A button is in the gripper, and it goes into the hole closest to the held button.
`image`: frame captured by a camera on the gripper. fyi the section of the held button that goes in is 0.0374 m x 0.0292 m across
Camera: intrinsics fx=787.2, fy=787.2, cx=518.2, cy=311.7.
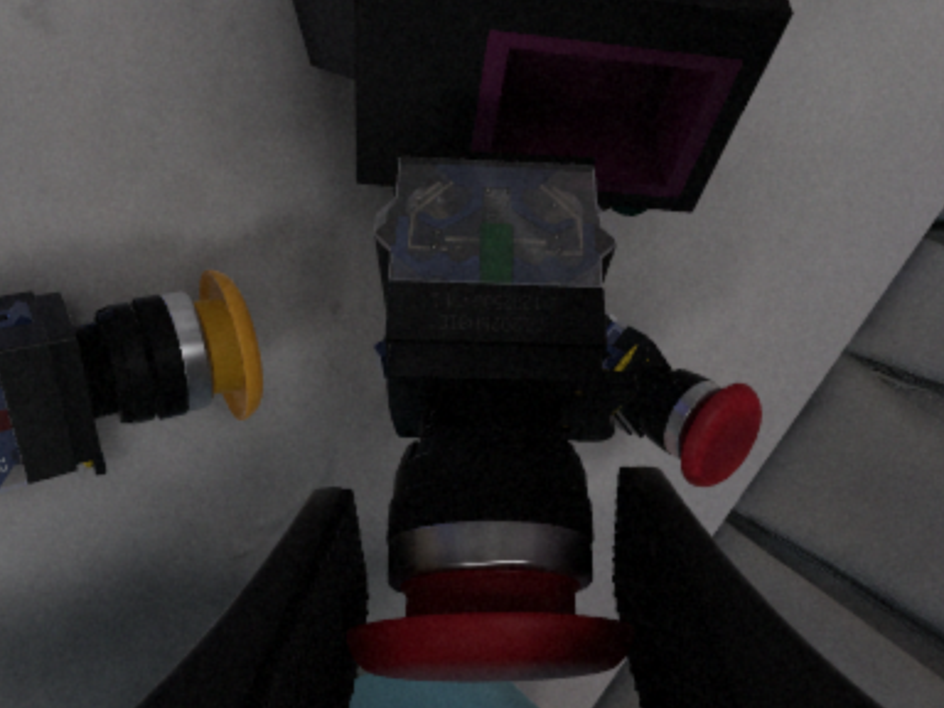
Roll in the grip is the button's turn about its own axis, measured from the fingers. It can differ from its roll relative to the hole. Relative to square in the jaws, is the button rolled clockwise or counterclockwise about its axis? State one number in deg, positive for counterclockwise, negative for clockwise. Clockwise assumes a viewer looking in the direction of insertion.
-5.7

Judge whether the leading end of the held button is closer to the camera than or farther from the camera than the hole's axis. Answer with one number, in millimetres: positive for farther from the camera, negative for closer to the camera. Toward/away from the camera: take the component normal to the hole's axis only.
-2

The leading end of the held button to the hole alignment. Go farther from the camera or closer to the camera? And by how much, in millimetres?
farther, 2 mm

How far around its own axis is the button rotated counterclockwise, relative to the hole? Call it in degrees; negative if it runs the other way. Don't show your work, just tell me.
4.9

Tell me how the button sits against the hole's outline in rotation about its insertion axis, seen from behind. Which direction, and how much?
Counterclockwise, 4.9 degrees

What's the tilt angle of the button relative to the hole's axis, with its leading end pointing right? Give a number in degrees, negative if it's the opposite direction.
2.0

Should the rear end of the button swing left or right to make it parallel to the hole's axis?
right

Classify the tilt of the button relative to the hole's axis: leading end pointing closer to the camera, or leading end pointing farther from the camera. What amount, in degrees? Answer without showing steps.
closer, 6.3°

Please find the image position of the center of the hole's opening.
(595, 123)

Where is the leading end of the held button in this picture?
(493, 204)

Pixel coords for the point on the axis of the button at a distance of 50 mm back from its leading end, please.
(490, 479)

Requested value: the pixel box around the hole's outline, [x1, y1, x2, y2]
[487, 47, 717, 186]

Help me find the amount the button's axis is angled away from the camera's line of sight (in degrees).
54.2°

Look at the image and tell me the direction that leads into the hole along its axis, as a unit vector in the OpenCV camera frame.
[-0.03, -0.82, 0.57]

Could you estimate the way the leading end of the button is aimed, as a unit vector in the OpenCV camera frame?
[-0.01, -0.88, 0.47]

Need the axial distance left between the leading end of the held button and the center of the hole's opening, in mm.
21 mm

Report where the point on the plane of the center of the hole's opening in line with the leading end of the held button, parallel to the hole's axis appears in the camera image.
(492, 123)

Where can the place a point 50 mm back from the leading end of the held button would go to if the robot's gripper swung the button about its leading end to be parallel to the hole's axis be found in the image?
(498, 466)

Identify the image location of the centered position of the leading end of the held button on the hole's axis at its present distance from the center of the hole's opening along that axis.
(605, 204)
